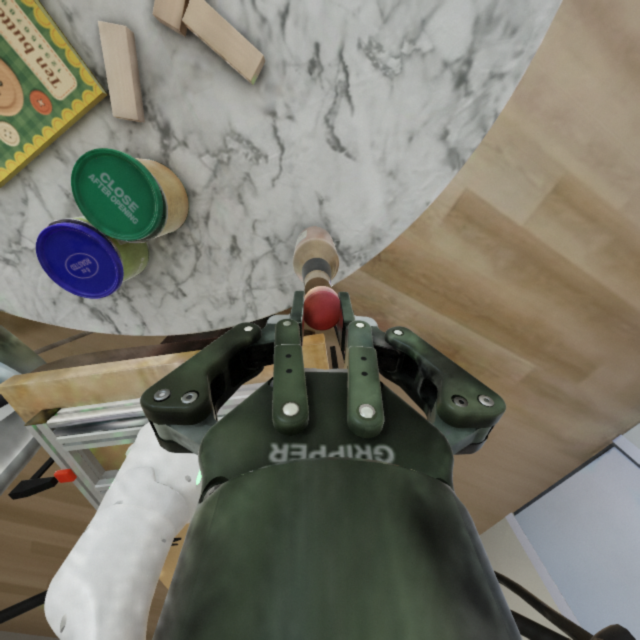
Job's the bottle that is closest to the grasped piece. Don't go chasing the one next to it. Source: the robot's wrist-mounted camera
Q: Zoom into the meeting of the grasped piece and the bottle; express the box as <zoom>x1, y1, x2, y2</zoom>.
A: <zoom>260, 230, 360, 330</zoom>
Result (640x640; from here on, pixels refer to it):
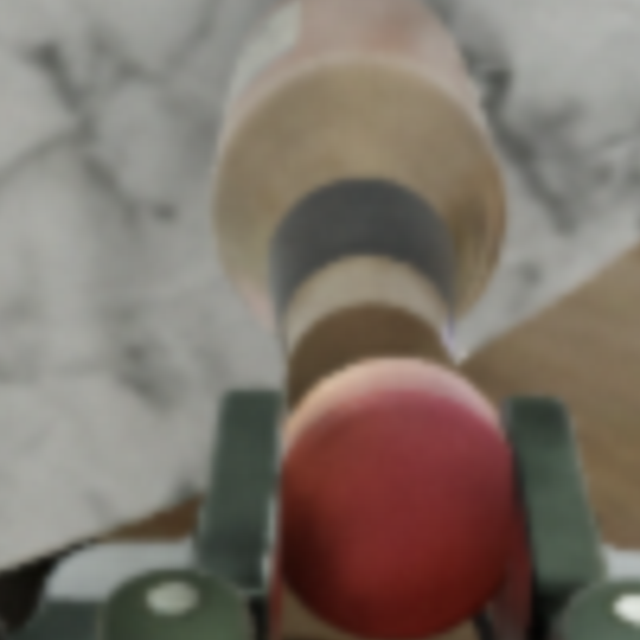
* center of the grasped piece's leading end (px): x=392, y=476
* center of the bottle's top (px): x=370, y=385
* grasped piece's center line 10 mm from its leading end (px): x=397, y=500
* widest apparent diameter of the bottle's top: 173 px
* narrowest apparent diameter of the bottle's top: 161 px
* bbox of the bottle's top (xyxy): [285, 302, 456, 464]
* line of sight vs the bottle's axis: 20°
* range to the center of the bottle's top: 21.9 cm
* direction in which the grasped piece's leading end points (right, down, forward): [-0.04, -0.30, 0.95]
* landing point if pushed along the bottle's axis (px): x=382, y=364
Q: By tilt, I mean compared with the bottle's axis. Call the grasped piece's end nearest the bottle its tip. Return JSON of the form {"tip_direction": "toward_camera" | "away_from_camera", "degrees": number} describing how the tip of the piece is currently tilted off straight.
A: {"tip_direction": "away_from_camera", "degrees": 9}
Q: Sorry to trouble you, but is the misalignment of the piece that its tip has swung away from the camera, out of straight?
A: Yes
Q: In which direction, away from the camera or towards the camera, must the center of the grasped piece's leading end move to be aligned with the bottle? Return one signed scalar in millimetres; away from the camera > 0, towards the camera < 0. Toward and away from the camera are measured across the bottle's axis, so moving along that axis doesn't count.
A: 2.5
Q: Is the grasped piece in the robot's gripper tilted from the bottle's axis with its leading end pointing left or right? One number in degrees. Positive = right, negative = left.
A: -1
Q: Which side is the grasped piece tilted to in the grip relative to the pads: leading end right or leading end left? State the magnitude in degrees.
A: 1° left
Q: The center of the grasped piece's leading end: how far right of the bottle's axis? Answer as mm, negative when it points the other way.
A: 1.7
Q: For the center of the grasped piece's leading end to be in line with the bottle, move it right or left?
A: left
